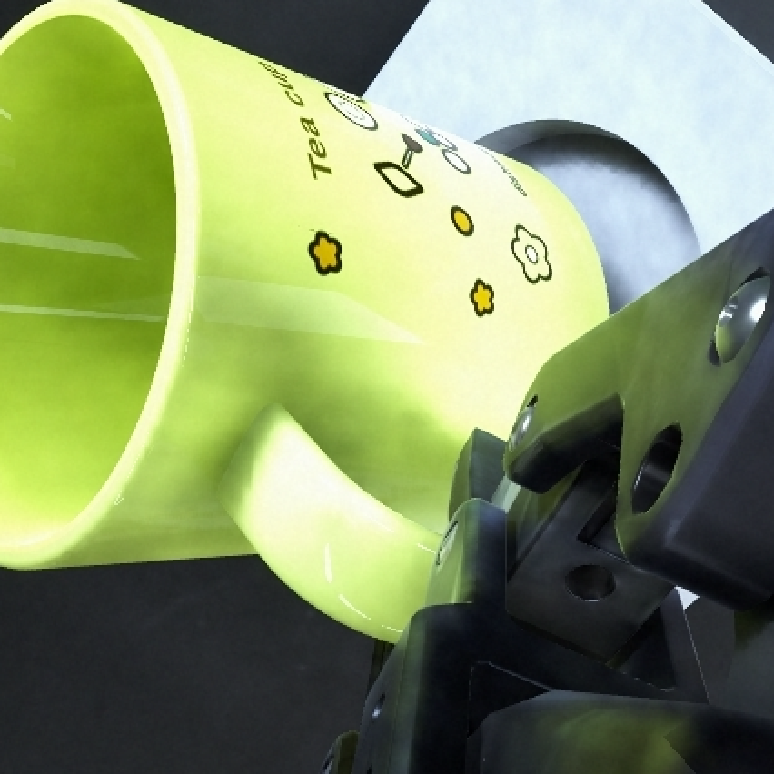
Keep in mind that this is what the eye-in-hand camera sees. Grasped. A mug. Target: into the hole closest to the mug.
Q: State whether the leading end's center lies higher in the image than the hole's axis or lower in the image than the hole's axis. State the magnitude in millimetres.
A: 7.9 mm lower
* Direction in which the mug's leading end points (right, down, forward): [0.64, 0.08, 0.77]
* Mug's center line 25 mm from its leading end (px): [368, 332]
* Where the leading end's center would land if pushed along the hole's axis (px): [463, 348]
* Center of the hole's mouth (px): [518, 322]

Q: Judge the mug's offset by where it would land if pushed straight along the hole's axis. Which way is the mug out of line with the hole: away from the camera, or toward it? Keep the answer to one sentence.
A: It is out of line away from the camera.

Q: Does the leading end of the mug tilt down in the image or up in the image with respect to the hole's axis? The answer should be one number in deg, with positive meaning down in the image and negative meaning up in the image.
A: -1
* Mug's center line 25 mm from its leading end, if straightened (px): [374, 331]

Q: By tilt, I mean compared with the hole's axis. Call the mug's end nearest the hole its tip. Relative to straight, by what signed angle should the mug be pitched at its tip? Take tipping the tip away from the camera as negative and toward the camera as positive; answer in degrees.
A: -4°

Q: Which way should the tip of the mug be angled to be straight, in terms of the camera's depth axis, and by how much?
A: Away from the camera, 4°
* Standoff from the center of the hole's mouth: 3.7 mm
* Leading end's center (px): [453, 346]
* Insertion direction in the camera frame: [0.58, 0.09, 0.81]
